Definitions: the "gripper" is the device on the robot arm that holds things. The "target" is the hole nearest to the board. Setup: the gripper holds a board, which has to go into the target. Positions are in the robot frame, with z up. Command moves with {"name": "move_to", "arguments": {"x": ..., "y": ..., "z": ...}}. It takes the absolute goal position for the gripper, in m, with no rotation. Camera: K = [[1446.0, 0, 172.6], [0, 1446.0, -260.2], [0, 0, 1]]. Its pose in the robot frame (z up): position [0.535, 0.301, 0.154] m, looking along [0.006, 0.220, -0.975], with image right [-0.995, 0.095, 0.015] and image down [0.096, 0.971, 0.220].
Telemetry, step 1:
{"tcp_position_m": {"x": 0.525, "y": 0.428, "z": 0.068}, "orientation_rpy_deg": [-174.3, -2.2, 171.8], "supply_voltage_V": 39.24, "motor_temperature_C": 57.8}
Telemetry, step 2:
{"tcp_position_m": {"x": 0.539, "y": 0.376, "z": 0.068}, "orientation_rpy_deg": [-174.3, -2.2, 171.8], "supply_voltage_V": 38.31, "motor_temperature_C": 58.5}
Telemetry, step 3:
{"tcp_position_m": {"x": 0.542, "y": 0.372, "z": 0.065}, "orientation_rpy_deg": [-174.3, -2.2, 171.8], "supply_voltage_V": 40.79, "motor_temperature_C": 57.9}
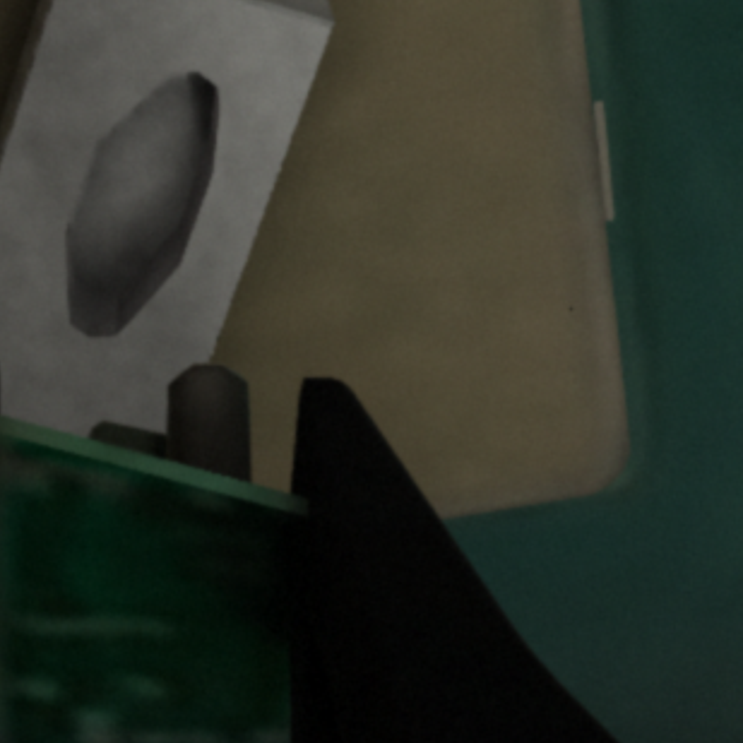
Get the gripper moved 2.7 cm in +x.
{"name": "move_to", "arguments": {"x": 0.569, "y": 0.372, "z": 0.065}}
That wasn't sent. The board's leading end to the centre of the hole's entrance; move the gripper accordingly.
{"name": "move_to", "arguments": {"x": 0.543, "y": 0.372, "z": 0.027}}
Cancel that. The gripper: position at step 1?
{"x": 0.525, "y": 0.428, "z": 0.068}
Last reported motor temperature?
57.9 C
